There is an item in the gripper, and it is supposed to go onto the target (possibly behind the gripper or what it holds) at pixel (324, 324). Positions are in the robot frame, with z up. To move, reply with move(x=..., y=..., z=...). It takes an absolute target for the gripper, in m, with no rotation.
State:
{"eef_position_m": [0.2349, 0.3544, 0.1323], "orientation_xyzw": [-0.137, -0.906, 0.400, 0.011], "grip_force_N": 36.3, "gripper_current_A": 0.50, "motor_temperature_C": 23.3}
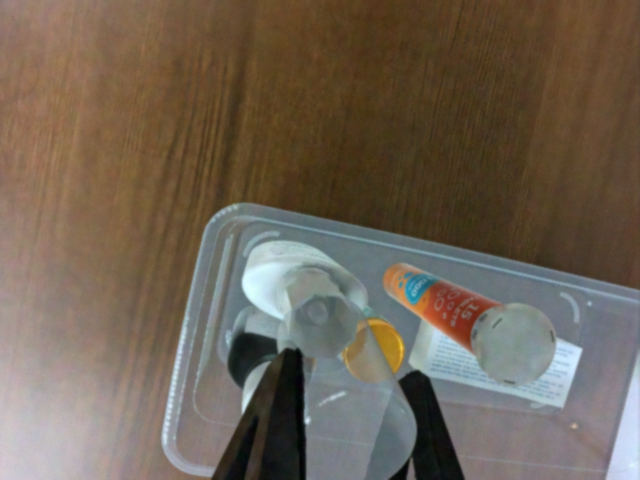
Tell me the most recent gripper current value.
0.50 A
